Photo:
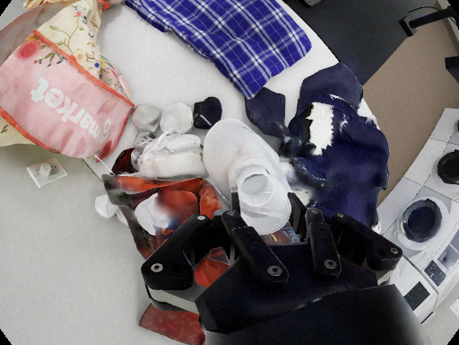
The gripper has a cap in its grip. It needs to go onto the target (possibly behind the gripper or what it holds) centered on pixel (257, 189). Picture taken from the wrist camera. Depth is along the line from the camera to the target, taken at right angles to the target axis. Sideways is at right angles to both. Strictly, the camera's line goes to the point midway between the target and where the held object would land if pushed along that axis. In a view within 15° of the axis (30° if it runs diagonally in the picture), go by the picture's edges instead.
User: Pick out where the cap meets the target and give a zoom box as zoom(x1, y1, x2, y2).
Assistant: zoom(200, 120, 310, 230)
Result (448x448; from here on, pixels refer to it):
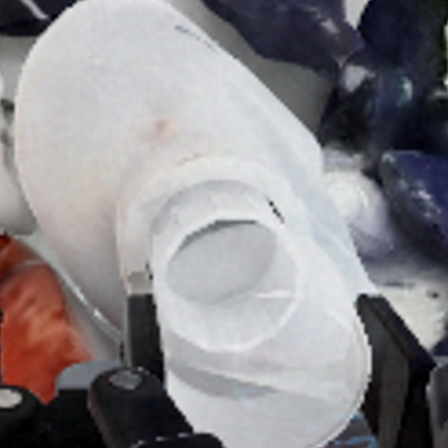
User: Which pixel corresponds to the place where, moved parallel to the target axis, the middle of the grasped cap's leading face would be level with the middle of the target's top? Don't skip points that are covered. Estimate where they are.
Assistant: [227, 271]
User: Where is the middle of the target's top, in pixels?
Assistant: [231, 283]
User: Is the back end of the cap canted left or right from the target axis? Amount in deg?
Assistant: Left, 4°
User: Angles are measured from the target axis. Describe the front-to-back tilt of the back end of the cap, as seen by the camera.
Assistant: Leaning away from the camera
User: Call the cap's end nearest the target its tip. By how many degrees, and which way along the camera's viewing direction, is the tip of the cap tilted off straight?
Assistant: 6° toward the camera
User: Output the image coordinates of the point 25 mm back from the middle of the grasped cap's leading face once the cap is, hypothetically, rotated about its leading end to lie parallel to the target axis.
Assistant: [270, 369]
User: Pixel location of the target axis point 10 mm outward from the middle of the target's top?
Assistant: [238, 297]
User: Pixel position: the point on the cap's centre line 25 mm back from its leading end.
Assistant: [266, 383]
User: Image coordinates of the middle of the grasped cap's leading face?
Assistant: [247, 318]
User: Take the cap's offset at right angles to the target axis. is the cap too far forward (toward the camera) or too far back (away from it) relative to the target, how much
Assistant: too far forward, 4 mm
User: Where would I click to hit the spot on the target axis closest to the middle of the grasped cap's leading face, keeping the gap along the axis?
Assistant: [252, 332]
